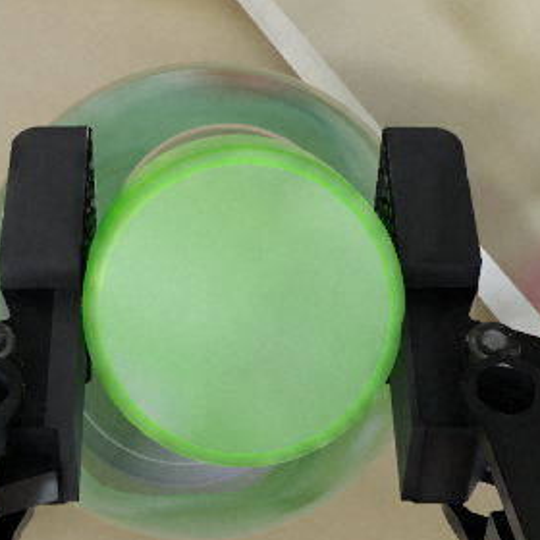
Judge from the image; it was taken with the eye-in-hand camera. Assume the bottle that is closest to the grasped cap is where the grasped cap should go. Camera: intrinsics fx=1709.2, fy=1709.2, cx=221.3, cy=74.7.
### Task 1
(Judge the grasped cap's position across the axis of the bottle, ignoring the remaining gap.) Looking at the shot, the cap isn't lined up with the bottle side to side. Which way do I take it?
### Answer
Left

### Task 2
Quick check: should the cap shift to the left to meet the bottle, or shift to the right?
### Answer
It should shift to the left.

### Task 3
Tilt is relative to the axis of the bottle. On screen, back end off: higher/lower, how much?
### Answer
Lower, 14°

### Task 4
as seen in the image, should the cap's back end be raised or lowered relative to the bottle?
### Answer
it should be raised.

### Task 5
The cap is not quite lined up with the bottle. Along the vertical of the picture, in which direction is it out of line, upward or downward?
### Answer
Downward

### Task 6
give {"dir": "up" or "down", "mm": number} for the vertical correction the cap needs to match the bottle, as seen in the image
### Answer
{"dir": "up", "mm": 5}
